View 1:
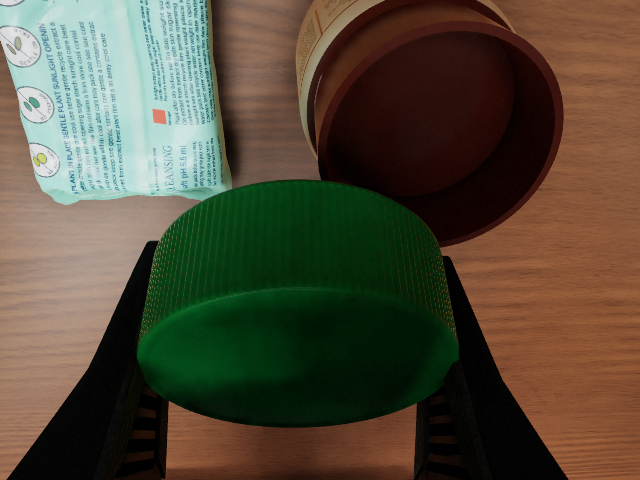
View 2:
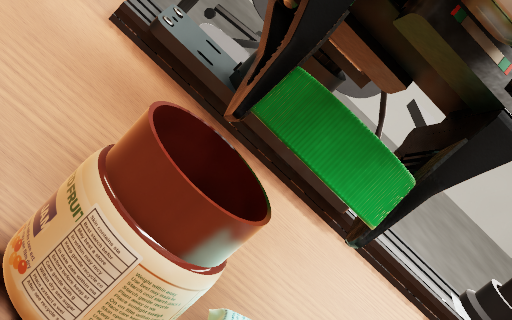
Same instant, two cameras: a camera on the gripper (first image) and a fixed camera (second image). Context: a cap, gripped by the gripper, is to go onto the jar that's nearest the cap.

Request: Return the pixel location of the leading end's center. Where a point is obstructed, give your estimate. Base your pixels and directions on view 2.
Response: [309, 168]
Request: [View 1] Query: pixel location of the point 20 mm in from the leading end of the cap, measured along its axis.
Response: [299, 356]
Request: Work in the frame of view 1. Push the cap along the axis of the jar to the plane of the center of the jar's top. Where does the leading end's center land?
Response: [297, 242]
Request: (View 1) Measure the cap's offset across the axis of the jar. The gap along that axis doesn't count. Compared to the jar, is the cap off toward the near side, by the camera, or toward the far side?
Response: Toward the far side, 15.3 mm.
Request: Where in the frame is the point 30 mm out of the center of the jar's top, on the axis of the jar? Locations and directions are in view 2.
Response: [271, 104]
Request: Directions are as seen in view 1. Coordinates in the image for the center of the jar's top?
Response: [440, 151]
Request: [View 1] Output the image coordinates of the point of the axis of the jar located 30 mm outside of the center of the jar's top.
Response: [480, 220]
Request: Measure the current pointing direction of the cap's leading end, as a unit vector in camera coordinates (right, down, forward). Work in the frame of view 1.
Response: [-0.03, -0.78, 0.63]
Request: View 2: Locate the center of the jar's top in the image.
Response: [211, 161]
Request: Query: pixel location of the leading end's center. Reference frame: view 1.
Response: [299, 279]
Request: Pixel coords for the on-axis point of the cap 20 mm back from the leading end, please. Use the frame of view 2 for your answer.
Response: [345, 131]
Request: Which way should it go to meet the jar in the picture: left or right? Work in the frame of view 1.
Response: Right
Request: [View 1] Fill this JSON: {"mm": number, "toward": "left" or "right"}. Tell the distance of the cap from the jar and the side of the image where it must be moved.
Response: {"mm": 40.1, "toward": "right"}
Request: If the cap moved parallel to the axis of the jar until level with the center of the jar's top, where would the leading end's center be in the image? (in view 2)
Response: [282, 193]
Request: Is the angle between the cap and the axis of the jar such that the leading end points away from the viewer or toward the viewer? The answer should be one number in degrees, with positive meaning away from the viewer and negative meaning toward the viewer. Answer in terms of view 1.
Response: -14
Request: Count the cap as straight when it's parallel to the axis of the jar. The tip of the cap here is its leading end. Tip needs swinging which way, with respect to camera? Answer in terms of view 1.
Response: Away from the camera.
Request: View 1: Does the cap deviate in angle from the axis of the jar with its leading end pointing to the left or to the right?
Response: Right
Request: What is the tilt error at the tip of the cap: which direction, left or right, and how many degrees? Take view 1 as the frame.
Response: Right, 6°
